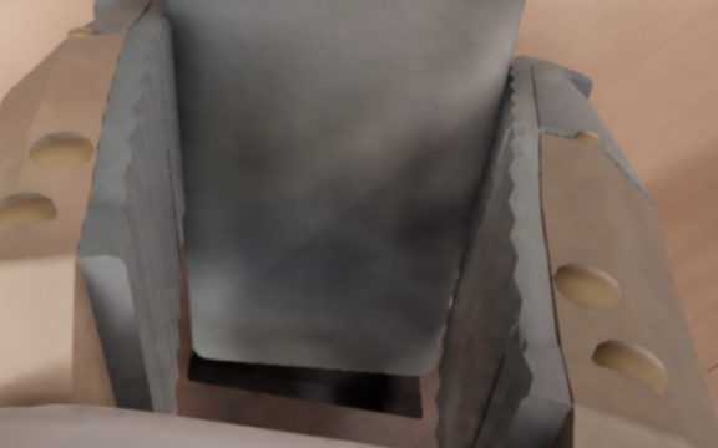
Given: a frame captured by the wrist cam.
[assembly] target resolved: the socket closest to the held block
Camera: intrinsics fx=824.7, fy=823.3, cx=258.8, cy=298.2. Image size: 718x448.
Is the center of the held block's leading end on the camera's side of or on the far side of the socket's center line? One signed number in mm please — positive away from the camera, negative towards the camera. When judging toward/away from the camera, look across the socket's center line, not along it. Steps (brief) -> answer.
Leading end at (315, 316), socket at (307, 347)
Gap along the axis ≈ 7.4 mm
Pushed straight in, it lands at (308, 339)
Its miss has a component of 8.6 px away from the camera
Scale that way ≈ 2.78 px/mm
Offset = 8.6 / 2.78 = 3.1 mm
Answer: +3.1
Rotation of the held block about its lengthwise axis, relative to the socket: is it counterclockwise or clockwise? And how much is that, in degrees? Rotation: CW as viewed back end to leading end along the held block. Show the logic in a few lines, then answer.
Across its leading end, its midline runs from (206, 307) to (424, 324)
Matched to the socket, that would run from (206, 309) to (424, 323)
So it's rolled about 1° clockwise
Answer: 1 degree clockwise
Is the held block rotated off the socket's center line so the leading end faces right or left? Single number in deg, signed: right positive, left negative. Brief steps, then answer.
Leading end at (315, 316)
50 mm back along its center line: (330, 139)
If it were straight, that would be at (369, 129)
The difference has a component of 34.1 px left
At about 5.15 px/mm, that's 34.1 / 5.15 = 6.6 mm
Its back end leans asin(6.6 / 50) = 8° that way, so its leading end points right
Answer: +8
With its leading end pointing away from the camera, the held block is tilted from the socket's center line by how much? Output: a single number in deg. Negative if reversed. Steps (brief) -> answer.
If it were straight, the held block would be seen about 50° from end-on
It's seen about 43° from end-on
Its back end leans 50 - 43 = 7° towards the camera, so its leading end points away from the camera
Answer: +7
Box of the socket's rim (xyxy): [185, 283, 423, 419]
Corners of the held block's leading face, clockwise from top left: (216, 260), (421, 275), (428, 380), (196, 361)
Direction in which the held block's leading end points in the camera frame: [-0.01, 0.70, 0.72]
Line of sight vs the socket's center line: 48 degrees
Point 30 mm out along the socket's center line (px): (336, 248)
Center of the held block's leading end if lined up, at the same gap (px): (313, 324)
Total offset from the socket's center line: 3.1 mm
